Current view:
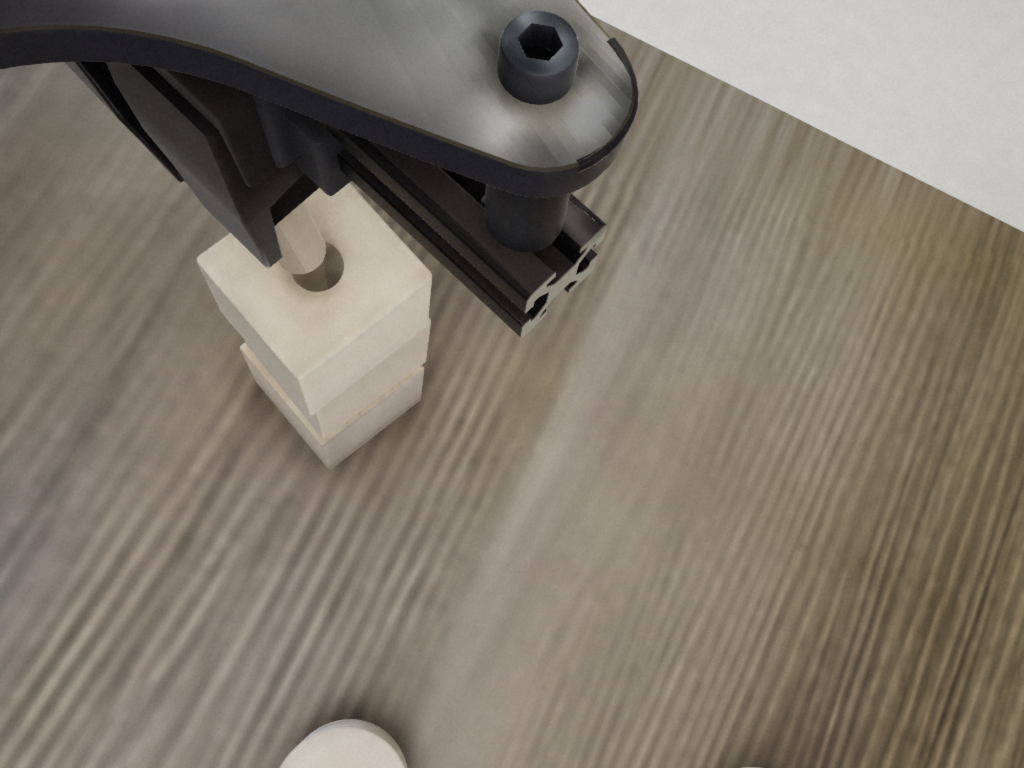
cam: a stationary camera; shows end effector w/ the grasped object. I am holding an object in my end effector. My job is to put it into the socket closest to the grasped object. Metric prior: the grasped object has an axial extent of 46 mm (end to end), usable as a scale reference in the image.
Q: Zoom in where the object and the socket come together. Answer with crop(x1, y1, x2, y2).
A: crop(270, 190, 420, 340)
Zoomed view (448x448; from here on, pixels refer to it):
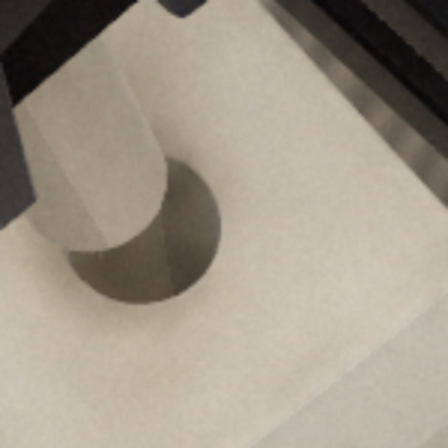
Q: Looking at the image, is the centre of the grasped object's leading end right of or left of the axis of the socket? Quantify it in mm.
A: left, 2.2 mm
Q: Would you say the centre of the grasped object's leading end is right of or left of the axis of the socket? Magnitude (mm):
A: left, 2.2 mm
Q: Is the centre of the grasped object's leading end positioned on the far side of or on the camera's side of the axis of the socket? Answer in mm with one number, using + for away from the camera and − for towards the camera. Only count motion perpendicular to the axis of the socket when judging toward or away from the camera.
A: 1.2
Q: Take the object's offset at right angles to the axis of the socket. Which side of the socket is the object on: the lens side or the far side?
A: the far side
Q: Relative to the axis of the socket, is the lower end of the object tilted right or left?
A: right
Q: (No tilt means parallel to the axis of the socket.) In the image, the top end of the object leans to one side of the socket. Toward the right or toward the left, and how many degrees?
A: Toward the left, 7°
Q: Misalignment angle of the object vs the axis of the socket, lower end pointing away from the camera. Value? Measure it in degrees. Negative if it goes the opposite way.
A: 1
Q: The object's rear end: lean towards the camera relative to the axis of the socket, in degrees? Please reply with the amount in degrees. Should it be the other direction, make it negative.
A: 1
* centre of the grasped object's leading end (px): (93, 183)
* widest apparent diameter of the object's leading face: 152 px
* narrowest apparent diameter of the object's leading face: 138 px
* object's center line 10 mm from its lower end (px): (53, 114)
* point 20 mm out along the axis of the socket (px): (113, 75)
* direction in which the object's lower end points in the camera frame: [0.00, 0.24, 0.97]
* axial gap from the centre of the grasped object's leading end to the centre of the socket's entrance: 4.3 mm
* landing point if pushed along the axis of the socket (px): (100, 213)
